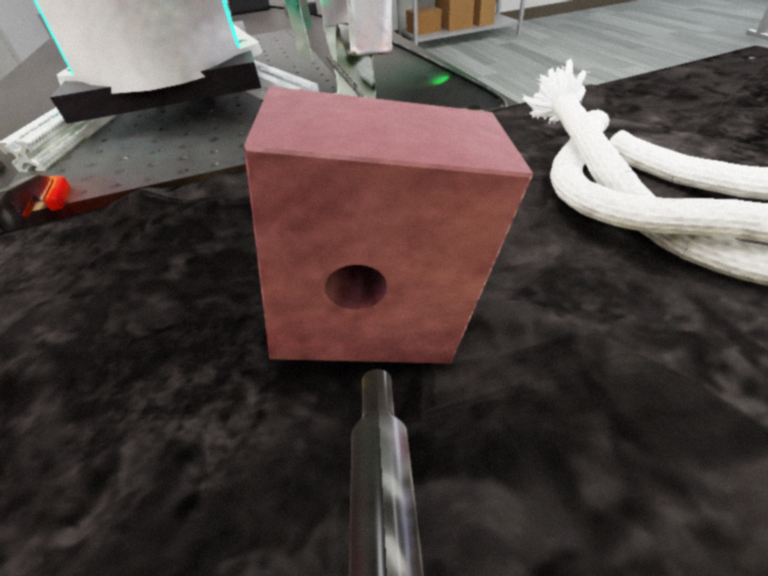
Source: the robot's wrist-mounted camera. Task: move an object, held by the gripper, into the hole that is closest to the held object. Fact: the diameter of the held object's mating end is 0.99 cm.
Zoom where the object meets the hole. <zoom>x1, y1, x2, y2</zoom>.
<zoom>260, 160, 620, 520</zoom>
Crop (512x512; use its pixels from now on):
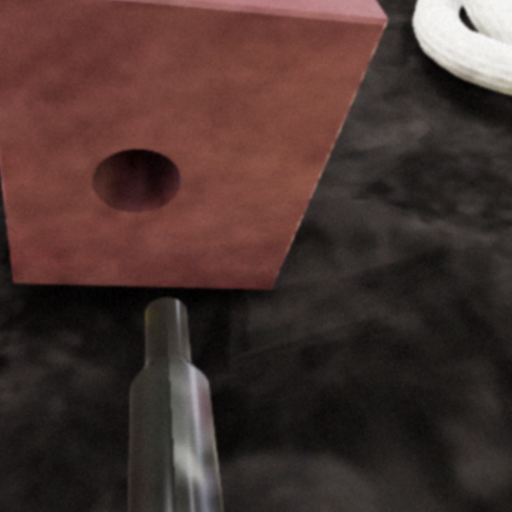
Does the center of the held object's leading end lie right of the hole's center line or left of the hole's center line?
right
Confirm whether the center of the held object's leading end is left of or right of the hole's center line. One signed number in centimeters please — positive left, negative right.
-0.38
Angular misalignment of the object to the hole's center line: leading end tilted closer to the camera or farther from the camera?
farther
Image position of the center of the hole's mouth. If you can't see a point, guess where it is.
(137, 182)
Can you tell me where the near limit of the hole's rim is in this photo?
(135, 148)
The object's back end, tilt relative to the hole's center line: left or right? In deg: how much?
left, 0.7 deg
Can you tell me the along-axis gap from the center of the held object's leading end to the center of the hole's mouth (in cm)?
2.55 cm
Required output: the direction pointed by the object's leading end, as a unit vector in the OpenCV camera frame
[-0.05, -0.56, 0.83]
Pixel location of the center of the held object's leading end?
(165, 311)
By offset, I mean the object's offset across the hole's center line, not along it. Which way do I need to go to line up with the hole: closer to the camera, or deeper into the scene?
Closer to the camera.
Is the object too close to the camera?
No.
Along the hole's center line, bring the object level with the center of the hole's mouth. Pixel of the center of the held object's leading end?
(158, 188)
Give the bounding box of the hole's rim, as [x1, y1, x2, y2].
[92, 148, 181, 212]
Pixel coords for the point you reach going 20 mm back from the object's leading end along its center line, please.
(172, 441)
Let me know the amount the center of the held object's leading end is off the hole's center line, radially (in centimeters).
0.42 cm
